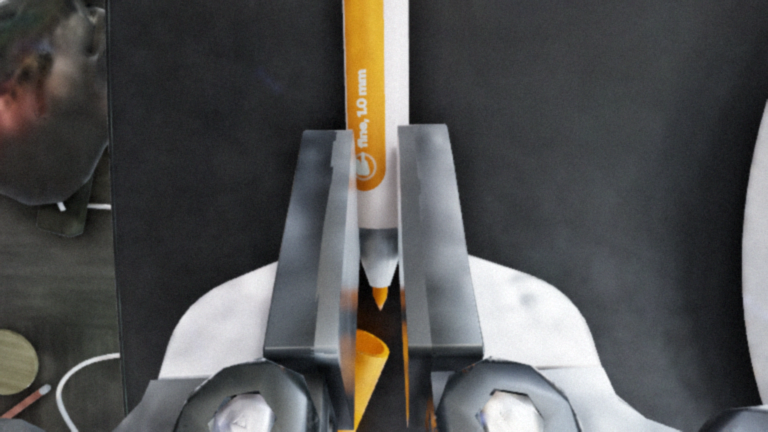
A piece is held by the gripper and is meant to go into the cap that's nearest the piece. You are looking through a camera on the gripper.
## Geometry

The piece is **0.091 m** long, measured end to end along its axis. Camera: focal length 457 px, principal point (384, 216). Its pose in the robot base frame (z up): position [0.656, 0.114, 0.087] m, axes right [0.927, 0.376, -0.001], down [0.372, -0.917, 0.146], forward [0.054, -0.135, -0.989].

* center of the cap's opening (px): (364, 341)
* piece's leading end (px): (380, 311)
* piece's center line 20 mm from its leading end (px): (378, 200)
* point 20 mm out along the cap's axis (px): (404, 245)
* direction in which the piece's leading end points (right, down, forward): [0.02, 0.99, 0.17]
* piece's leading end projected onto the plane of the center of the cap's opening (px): (364, 349)
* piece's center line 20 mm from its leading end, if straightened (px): (423, 208)
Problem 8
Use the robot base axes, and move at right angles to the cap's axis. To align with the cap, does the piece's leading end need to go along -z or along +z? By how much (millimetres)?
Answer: 3.3 mm -z
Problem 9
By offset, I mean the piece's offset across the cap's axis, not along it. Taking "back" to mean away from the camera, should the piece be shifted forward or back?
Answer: back
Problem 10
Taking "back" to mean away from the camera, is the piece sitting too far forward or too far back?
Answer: too far forward
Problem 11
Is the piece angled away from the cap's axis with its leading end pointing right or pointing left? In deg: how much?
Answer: 23 degrees right
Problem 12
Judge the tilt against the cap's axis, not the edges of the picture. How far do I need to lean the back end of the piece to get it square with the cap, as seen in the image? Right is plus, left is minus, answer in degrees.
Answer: 23°
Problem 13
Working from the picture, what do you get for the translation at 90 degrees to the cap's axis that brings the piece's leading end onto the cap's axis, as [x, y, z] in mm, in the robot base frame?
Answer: [-0.2, 0.0, -3.3]
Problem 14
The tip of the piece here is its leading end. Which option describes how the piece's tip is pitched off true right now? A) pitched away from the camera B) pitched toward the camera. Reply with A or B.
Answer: A
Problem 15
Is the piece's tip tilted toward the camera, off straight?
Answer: No.
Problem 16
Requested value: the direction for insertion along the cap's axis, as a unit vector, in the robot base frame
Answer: [0.00, -1.00, 0.00]
